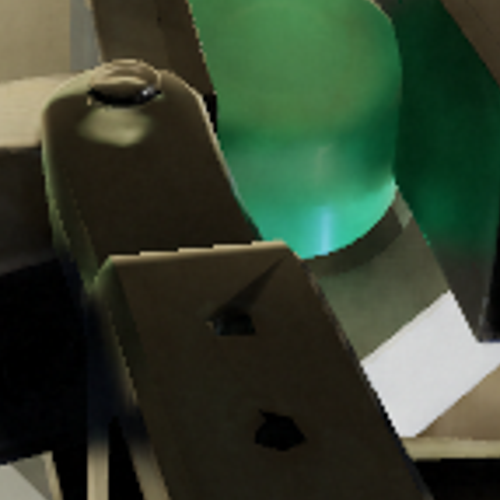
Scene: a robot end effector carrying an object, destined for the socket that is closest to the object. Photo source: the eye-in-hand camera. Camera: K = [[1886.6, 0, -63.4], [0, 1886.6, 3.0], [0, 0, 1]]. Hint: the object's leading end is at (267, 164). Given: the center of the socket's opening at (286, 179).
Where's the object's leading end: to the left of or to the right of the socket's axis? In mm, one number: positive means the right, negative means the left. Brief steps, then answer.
Leading end at (267, 164), socket at (286, 179)
Gap along the axis ≈ 6.9 mm
Pushed straight in, it lands at (264, 212)
Its miss has a component of 20.1 px to the left
Scale that way ≈ 10.69 px/mm
Offset = 20.1 / 10.69 = 1.9 mm
Answer: -1.9
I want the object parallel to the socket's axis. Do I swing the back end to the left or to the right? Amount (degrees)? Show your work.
Leading end at (267, 164)
10 mm back along its center line: (272, 88)
If it were straight, that would be at (272, 89)
The difference has a component of 0.2 px to the left
At about 11.51 px/mm, that's 0.2 / 11.51 = 0.0 mm
Its back end leans asin(0.0 / 10) = 0° that way
Answer: 0°
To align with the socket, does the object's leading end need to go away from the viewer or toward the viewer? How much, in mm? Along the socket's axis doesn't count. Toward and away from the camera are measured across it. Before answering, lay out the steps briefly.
Leading end at (267, 164), socket at (286, 179)
Gap along the axis ≈ 6.9 mm
Pushed straight in, it lands at (264, 212)
Its miss has a component of 34.9 px toward the viewer
Scale that way ≈ 8.06 px/mm
Offset = 34.9 / 8.06 = 4.3 mm
Answer: away, 4.3 mm
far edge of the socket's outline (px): (293, 87)
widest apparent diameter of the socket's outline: 255 px
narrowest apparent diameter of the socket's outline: 190 px
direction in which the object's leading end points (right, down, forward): [0.07, 0.73, 0.68]
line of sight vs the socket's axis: 41°
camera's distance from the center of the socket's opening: 18.5 cm
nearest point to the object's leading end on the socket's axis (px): (290, 131)
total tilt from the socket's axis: 1°
